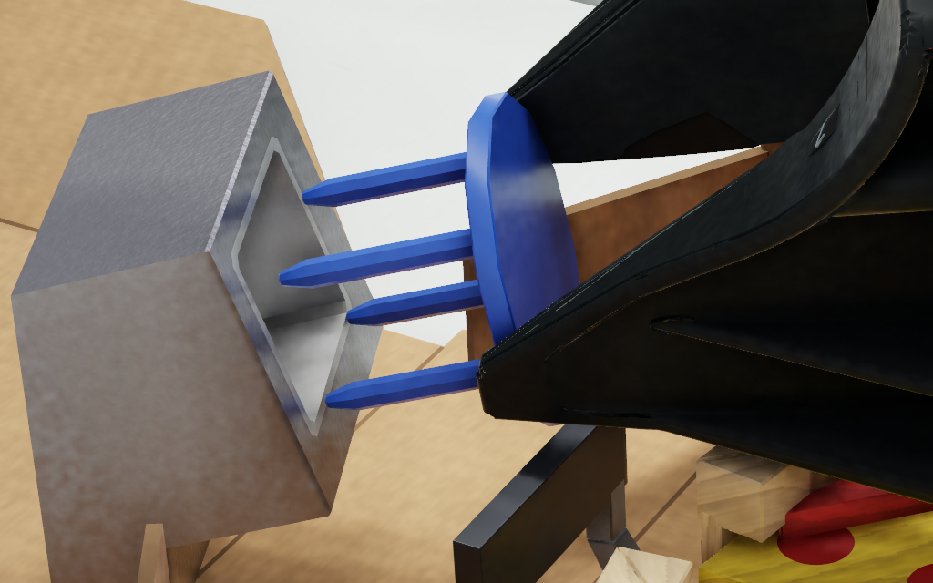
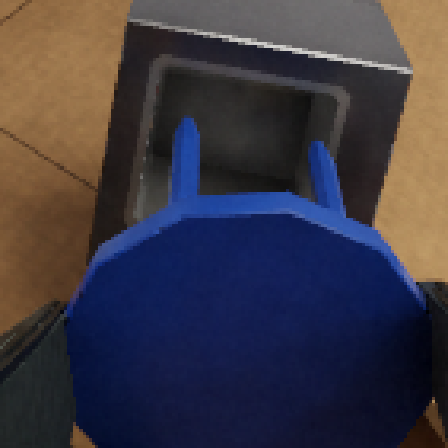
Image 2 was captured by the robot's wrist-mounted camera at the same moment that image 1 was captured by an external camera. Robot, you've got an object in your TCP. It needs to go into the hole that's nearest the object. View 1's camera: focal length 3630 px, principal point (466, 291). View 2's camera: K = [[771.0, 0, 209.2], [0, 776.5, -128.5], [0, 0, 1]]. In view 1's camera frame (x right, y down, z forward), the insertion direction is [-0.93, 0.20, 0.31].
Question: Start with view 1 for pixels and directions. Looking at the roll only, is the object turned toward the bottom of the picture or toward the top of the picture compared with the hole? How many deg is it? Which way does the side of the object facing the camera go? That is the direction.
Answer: Up, 1 deg

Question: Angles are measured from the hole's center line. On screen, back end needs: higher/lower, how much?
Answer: Higher, 2°

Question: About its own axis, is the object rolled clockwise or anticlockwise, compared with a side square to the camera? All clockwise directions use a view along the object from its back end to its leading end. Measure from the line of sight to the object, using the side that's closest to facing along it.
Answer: Anticlockwise

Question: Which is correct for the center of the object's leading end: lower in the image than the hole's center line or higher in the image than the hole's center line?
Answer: Lower

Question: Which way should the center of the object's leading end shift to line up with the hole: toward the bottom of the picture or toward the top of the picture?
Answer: Up

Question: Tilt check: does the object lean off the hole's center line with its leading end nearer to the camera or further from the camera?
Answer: Nearer

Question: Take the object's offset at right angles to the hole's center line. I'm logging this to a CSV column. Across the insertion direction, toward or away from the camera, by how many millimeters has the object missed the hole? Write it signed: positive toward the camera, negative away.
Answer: -3.8
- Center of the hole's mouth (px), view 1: (294, 285)
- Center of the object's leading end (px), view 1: (314, 299)
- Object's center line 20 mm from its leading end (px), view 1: (431, 277)
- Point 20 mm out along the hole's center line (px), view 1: (409, 259)
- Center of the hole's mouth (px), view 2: (234, 160)
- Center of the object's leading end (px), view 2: (238, 188)
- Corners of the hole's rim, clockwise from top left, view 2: (161, 63), (340, 96), (303, 252), (132, 221)
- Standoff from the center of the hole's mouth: 1.5 mm
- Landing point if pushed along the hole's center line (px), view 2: (238, 183)
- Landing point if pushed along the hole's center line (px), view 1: (306, 301)

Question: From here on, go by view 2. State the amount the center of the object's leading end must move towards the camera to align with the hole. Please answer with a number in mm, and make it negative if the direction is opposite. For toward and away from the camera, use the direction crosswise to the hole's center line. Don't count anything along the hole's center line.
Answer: 4.8

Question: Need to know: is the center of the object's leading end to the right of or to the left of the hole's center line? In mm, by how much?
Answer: Right, 0.9 mm

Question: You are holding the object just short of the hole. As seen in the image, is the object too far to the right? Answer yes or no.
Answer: Yes
